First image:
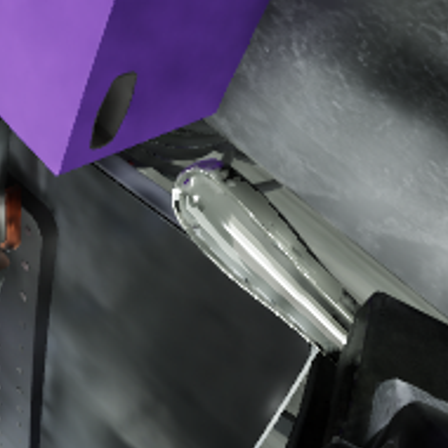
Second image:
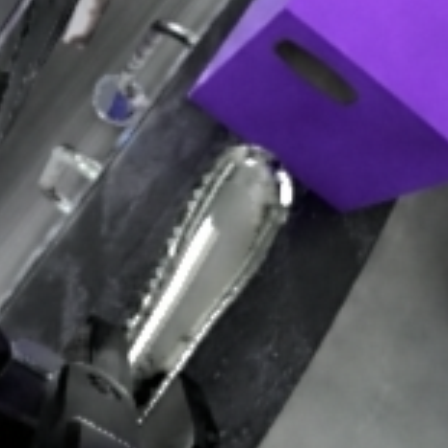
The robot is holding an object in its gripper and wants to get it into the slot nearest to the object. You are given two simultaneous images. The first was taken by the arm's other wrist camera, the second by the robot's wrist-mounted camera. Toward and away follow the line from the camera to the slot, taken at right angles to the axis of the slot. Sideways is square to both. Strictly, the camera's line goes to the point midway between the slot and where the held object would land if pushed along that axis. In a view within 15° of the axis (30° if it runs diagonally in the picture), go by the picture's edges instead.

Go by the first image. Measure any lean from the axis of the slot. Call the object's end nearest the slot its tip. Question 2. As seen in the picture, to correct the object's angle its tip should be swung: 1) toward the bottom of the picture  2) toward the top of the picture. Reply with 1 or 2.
1
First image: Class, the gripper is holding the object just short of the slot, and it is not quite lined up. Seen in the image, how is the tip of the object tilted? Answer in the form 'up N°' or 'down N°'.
up 4.2°
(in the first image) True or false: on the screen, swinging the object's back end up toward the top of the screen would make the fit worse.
False
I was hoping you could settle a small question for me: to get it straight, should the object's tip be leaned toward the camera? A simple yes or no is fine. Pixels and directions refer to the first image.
Yes
